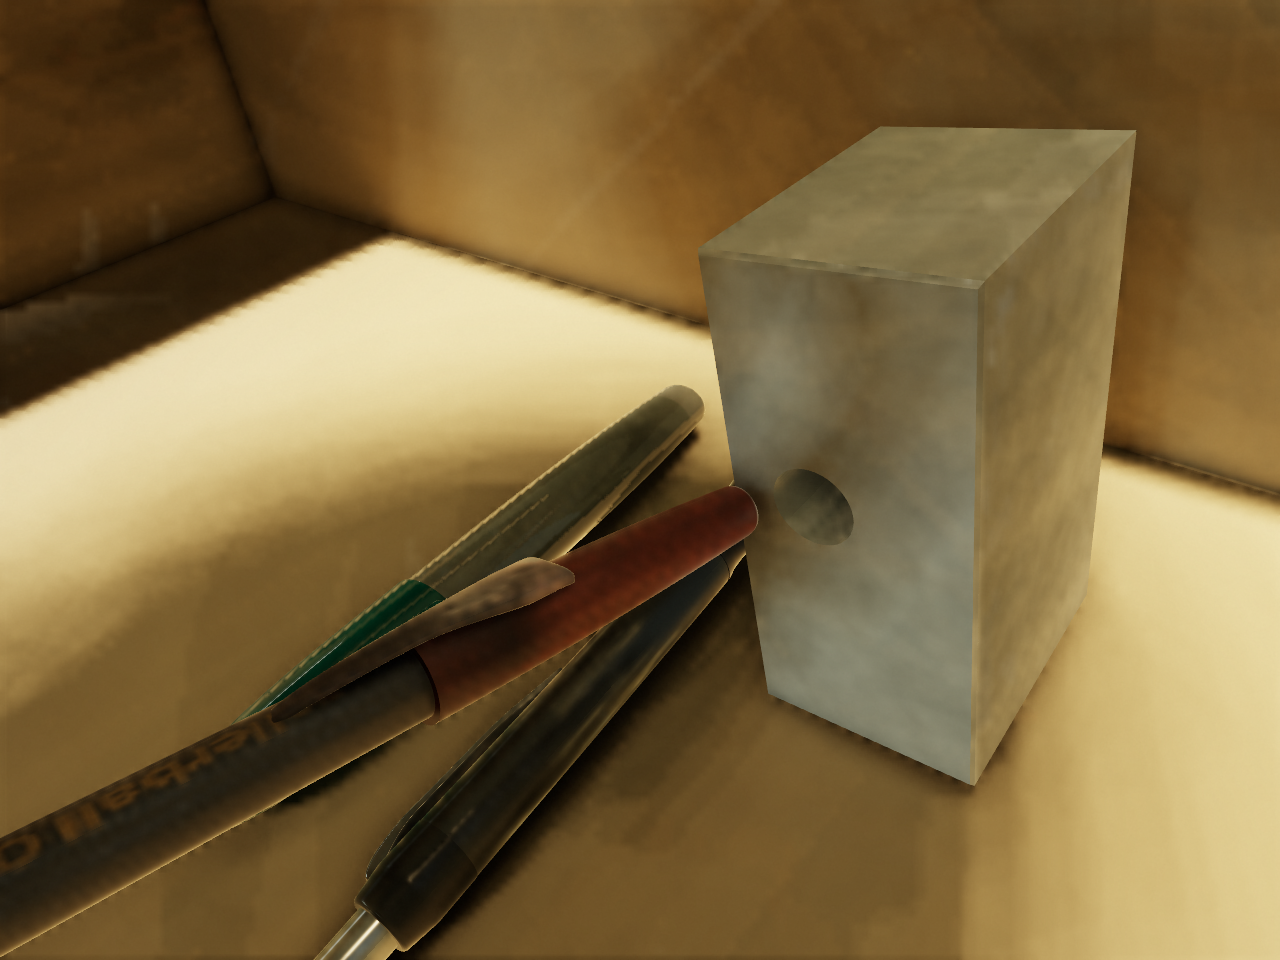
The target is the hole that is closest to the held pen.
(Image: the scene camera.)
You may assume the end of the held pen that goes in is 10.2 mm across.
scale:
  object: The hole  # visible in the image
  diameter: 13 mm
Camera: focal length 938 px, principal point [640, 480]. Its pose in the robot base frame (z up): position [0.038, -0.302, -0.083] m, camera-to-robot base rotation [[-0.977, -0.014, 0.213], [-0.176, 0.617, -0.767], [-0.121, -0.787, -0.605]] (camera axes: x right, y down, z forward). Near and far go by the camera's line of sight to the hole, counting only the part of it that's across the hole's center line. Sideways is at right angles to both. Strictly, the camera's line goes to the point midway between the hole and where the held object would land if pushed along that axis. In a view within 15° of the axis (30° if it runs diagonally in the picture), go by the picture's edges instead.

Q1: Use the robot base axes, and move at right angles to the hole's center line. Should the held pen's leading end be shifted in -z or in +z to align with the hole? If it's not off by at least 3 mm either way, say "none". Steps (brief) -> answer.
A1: Move right ≈ 7.2 mm, along [-0.73, 0.40, -0.56]
Move away from the camera ≈ -6.9 mm, along [0.49, -0.27, -0.83]
z: 7.2 × -0.56 + -6.9 × -0.83 = 1.7 mm
Final answer: none
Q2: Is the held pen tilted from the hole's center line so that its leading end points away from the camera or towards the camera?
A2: away
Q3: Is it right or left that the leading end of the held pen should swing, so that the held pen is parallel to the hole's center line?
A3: left
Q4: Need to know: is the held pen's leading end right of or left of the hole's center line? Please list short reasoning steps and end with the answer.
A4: Leading end at [739, 509], hole at [812, 507]
Gap along the axis ≈ 3.9 mm
Pushed straight in, it lands at [754, 494]
Its miss has a component of 50.2 px left
Scale that way ≈ 6.94 px/mm
Offset = 50.2 / 6.94 = 7.2 mm
Final answer: left
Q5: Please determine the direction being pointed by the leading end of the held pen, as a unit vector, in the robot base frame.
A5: [-0.56, -0.80, -0.21]
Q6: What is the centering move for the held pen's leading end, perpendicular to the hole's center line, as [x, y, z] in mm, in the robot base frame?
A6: [-8.6, 4.8, 1.7]
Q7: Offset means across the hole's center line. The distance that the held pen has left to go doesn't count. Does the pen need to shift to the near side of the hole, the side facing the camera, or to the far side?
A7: near
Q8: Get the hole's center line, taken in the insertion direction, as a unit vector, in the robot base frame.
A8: [-0.48, -0.88, 0.00]
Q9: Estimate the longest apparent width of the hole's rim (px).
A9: 93 px
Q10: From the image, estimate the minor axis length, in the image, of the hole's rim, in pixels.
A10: 60 px
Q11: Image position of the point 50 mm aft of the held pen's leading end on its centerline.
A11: [453, 659]
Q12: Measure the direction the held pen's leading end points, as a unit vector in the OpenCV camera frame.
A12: [0.71, -0.32, 0.63]
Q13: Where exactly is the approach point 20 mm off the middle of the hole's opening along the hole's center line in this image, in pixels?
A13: [732, 592]
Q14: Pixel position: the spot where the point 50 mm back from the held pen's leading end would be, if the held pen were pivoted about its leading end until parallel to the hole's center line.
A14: [496, 747]
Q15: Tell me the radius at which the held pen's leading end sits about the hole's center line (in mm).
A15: 10.0 mm
